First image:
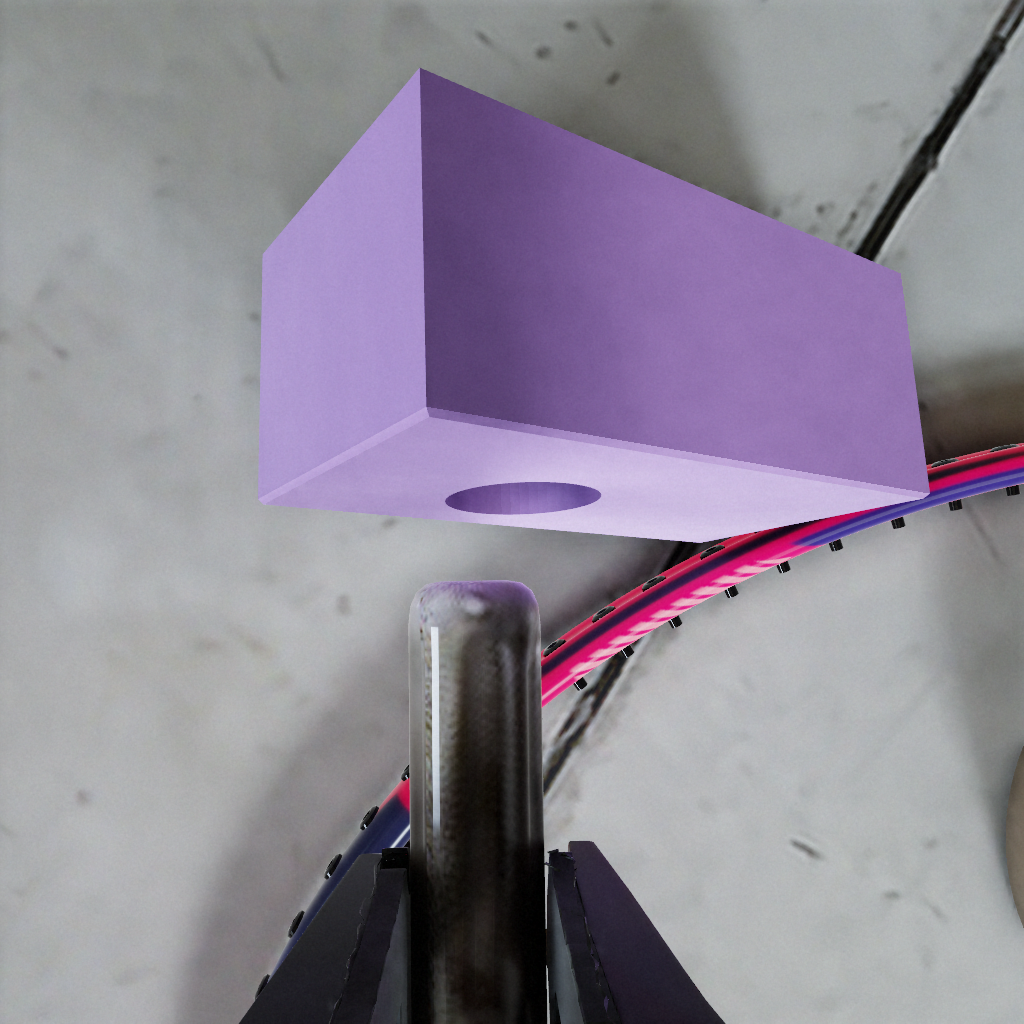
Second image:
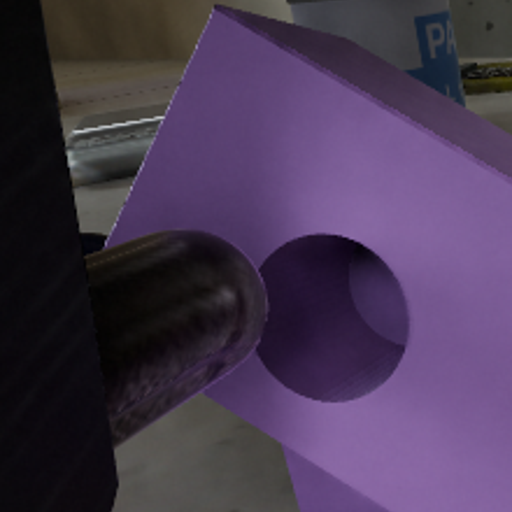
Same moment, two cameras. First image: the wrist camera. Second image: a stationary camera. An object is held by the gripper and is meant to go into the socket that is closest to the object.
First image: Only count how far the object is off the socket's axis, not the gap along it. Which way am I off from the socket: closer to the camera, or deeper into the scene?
Closer to the camera.

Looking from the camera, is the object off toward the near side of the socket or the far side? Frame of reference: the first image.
Near side

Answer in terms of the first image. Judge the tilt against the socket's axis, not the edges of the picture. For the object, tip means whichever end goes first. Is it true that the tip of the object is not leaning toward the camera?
No

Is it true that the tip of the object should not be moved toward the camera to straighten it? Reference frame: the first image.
Yes

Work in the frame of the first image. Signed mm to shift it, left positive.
-5.5 mm

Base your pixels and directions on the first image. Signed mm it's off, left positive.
5.5 mm
